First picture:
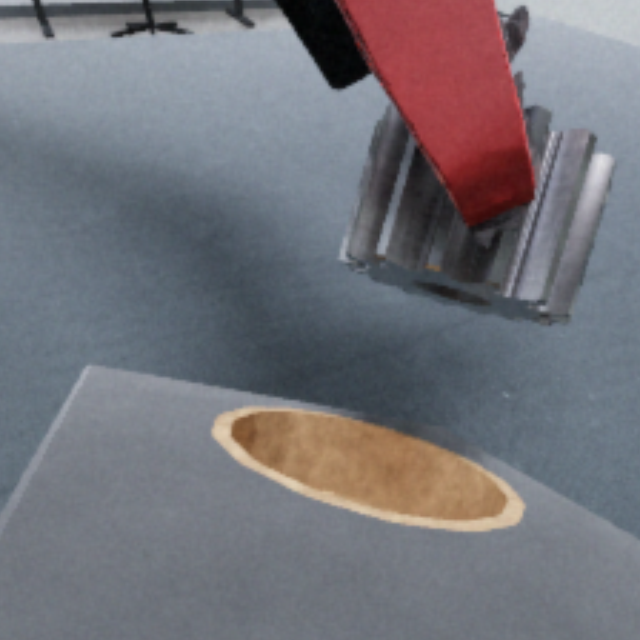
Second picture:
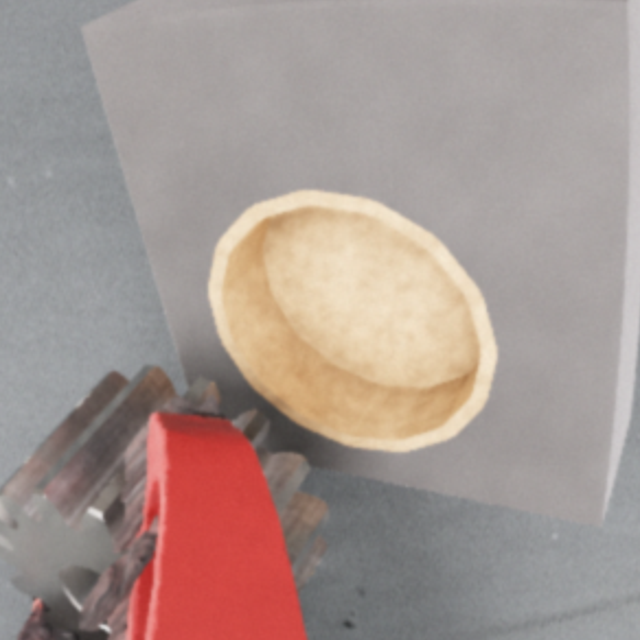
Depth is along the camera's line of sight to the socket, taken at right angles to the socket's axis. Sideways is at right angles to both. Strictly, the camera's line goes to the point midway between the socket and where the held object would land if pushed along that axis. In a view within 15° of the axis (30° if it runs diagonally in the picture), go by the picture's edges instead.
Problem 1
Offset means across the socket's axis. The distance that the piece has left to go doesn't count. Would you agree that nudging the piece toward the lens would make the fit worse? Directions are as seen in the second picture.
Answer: No
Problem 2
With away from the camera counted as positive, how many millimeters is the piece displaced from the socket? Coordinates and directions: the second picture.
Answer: 14.0 mm
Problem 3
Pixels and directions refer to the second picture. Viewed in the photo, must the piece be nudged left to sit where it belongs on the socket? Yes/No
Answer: No
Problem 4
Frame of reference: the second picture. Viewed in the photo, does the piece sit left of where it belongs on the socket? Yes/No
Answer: Yes
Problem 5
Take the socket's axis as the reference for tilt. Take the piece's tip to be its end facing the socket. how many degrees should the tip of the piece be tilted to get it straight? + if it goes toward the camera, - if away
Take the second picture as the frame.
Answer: -2°
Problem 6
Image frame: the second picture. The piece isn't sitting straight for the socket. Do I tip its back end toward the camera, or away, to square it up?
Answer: Toward
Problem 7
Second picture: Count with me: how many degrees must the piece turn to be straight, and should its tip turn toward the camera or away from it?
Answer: 2 degrees, away from the camera.
